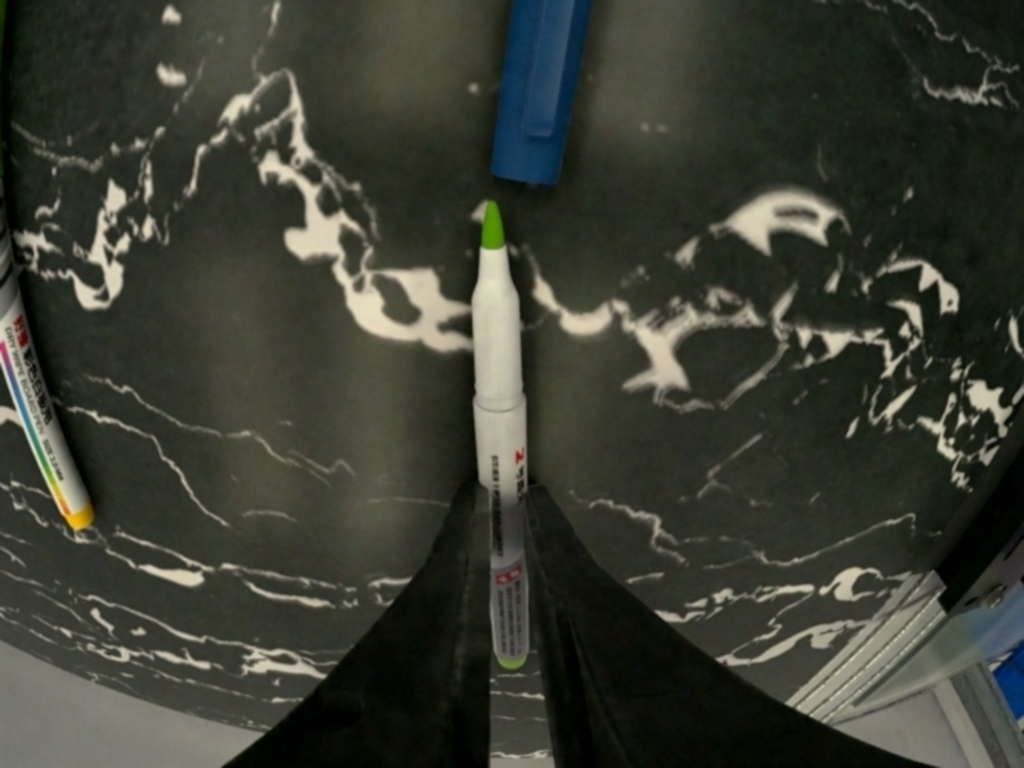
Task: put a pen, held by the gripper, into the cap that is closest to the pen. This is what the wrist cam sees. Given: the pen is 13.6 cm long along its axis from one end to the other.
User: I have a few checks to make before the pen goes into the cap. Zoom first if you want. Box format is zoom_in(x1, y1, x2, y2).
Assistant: zoom_in(400, 150, 630, 380)
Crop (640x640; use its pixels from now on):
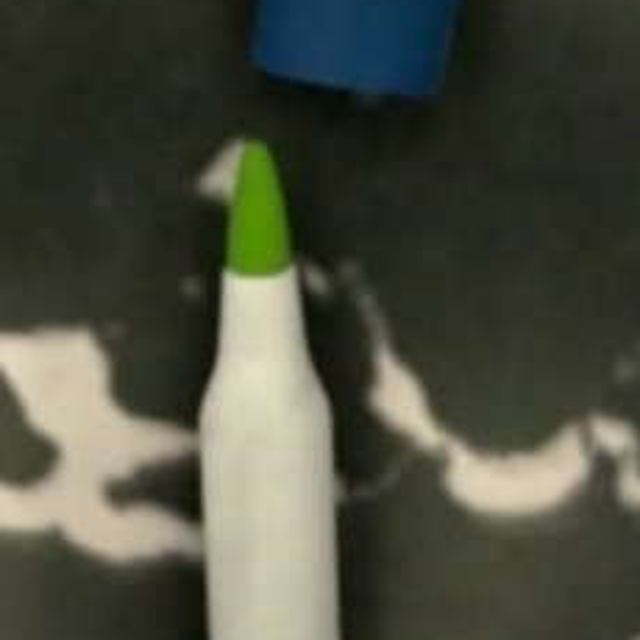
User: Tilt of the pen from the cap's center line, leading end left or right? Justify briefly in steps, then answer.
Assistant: Leading end at (254, 142)
20 mm back along its center line: (267, 460)
If it were straight, that would be at (213, 458)
The difference has a component of 53.5 px right
At about 16.1 px/mm, that's 53.5 / 16.1 = 3.3 mm
Its rear end leans asin(3.3 / 20) = 9° that way, so its leading end points left
Answer: left
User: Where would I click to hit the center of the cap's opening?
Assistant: (346, 75)
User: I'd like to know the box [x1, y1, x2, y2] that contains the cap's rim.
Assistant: [265, 60, 427, 92]
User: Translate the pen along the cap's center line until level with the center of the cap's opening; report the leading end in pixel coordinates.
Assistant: (265, 66)
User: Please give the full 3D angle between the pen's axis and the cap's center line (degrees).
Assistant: 10
